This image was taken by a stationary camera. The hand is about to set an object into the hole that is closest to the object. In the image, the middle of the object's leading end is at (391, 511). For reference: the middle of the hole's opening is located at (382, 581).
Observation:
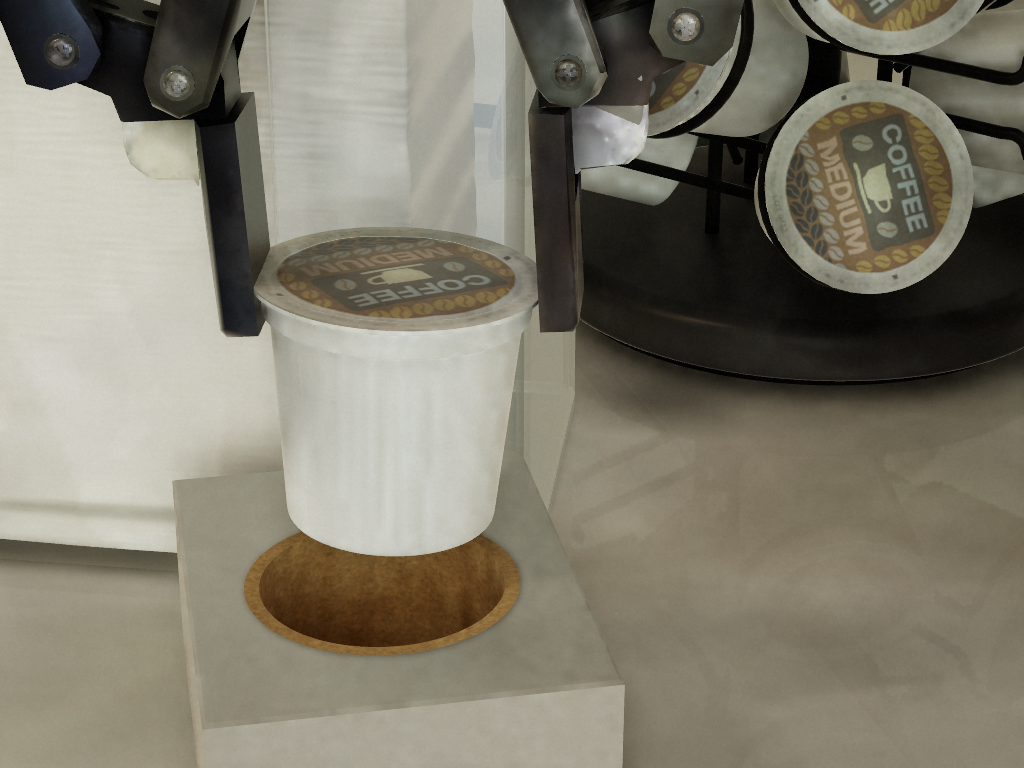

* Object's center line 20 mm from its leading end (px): (393, 408)
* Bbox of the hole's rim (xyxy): [259, 523, 504, 646]
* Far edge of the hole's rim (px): (381, 522)
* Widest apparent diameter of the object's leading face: 207 px
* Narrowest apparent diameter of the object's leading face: 91 px
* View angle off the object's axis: 64 deg
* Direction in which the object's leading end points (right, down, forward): [-0.05, 0.92, 0.39]
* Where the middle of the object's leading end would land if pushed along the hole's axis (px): (392, 555)
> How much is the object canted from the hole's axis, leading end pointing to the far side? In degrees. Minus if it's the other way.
-2
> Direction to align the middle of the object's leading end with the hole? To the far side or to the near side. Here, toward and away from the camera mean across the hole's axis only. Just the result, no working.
Near side
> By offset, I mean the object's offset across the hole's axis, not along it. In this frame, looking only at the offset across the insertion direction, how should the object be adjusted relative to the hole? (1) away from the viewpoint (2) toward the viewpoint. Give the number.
2
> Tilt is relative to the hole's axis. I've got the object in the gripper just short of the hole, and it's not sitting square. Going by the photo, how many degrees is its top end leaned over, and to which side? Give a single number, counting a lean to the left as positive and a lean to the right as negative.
-3°
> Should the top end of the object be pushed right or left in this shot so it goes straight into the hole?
Left.
